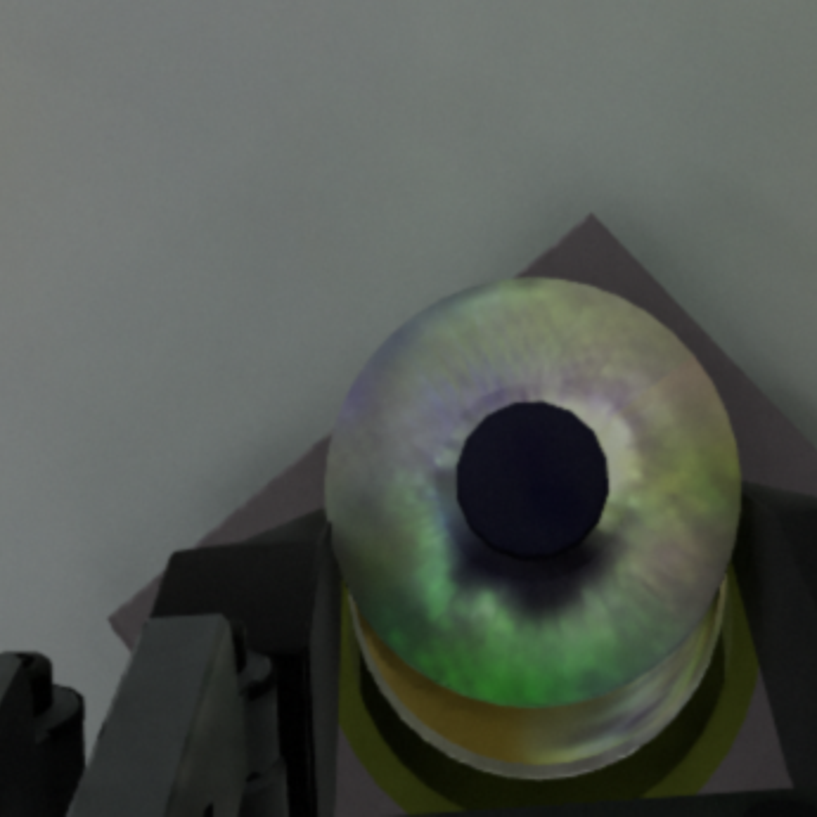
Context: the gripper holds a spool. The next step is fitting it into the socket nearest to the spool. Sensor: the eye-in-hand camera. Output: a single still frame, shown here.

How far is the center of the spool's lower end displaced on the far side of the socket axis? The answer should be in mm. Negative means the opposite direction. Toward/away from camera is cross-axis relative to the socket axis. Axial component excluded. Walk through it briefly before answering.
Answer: Bottom at (536, 572), socket at (539, 611)
Gap along the axis ≈ 23.8 mm
Pushed straight in, it lands at (540, 640)
Its miss has a component of 28.9 px towards the camera
Scale that way ≈ 9.79 px/mm
Offset = 28.9 / 9.79 = 3.0 mm
So: -3.0

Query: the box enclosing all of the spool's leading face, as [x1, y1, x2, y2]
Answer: [350, 387, 724, 778]

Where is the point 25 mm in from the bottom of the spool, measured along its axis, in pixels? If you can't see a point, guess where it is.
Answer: (532, 489)

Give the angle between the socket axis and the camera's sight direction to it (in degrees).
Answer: 16°

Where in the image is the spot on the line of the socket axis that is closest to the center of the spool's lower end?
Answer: (535, 541)
